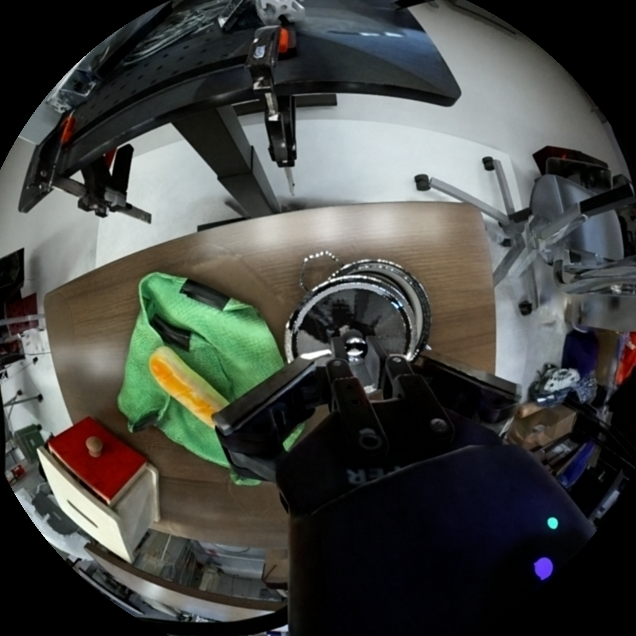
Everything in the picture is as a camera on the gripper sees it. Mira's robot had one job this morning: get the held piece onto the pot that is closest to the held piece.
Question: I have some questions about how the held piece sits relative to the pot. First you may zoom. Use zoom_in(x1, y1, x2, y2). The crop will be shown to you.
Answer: zoom_in(240, 190, 550, 500)
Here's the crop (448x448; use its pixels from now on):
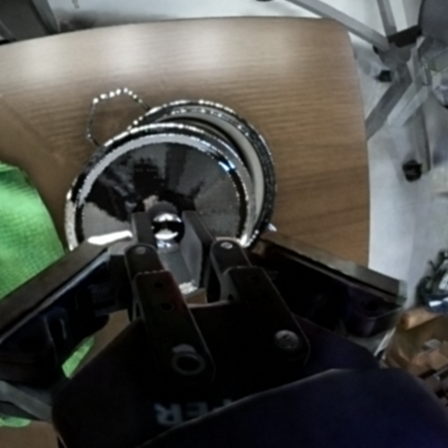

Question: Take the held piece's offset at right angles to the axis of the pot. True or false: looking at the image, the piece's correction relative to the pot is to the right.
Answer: True

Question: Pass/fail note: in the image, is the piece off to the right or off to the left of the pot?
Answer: Off to the left

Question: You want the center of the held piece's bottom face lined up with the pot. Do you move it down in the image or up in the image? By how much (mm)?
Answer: Up, 12 mm

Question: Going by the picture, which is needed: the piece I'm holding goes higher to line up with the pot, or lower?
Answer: higher

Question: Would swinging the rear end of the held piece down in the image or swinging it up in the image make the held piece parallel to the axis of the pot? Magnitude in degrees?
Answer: Up, 12°
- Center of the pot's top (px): [195, 193]
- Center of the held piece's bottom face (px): [163, 221]
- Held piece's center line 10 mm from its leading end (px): [166, 230]
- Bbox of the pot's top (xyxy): [102, 100, 277, 280]
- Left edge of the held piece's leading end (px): [64, 222]
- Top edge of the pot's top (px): [195, 99]
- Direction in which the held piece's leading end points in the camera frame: [-0.02, -0.30, 0.95]
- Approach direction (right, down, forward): [-0.02, -0.10, 0.99]
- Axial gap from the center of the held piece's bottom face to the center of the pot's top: 13 mm
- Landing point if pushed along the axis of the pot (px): [159, 216]
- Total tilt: 12°
